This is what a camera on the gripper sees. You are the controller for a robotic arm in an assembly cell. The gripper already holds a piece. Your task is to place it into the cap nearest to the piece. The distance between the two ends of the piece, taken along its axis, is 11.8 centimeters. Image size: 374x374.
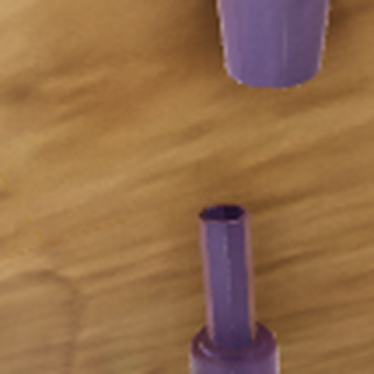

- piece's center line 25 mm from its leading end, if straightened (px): [229, 315]
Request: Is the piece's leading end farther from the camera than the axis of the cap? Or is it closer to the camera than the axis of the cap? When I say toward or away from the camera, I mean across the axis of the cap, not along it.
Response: closer
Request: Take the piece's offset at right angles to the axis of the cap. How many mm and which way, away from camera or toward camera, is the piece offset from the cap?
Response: 6 mm toward the camera.
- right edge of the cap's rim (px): [316, 65]
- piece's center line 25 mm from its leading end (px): [232, 334]
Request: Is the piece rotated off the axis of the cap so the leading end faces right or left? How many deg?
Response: left, 1 degree
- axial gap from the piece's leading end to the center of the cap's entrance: 25 mm
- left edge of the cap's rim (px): [230, 68]
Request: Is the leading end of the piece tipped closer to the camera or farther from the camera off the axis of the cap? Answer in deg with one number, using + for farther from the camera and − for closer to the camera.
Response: 13
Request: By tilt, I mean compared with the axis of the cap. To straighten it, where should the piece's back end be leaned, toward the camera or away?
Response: It should be leaned away from the camera.
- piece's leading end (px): [224, 213]
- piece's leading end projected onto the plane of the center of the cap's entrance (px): [217, 85]
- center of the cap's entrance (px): [273, 66]
